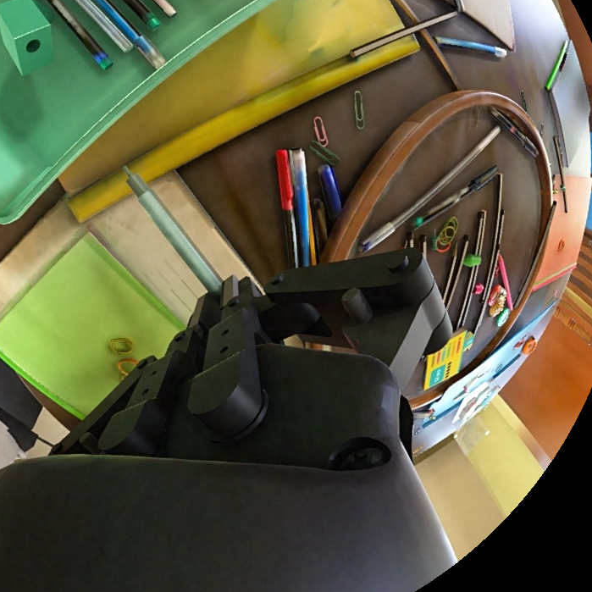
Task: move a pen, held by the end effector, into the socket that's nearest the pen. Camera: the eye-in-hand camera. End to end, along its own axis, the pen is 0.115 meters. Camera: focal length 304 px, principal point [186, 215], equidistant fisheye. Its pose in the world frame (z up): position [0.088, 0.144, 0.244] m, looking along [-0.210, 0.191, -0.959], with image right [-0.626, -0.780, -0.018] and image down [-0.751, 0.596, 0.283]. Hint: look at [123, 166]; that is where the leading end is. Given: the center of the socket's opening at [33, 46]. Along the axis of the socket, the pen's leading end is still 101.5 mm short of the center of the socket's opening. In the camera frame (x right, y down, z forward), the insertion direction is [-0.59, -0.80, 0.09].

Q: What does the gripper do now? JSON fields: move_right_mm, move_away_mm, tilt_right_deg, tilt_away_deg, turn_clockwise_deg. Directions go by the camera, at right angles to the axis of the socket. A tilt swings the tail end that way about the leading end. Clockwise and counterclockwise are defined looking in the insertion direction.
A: {"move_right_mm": -3.6, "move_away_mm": -7.9, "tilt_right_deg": -1, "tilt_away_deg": -4, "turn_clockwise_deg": 0}

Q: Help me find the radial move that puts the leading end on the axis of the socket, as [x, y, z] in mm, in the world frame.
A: [2.6, 1.3, 8.2]

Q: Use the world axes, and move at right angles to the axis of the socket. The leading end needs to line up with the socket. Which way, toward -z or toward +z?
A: +z

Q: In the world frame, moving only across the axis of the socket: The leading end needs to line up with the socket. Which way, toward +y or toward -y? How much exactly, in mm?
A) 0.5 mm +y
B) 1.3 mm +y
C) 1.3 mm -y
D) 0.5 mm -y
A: B

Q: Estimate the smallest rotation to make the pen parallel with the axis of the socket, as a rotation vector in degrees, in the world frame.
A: [0, 4, 0]
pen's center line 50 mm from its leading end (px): [183, 244]
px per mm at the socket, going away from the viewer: 1.1
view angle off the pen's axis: 74°
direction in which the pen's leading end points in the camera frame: [-0.61, -0.79, 0.02]
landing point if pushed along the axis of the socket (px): [42, 49]
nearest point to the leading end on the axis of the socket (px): [114, 166]
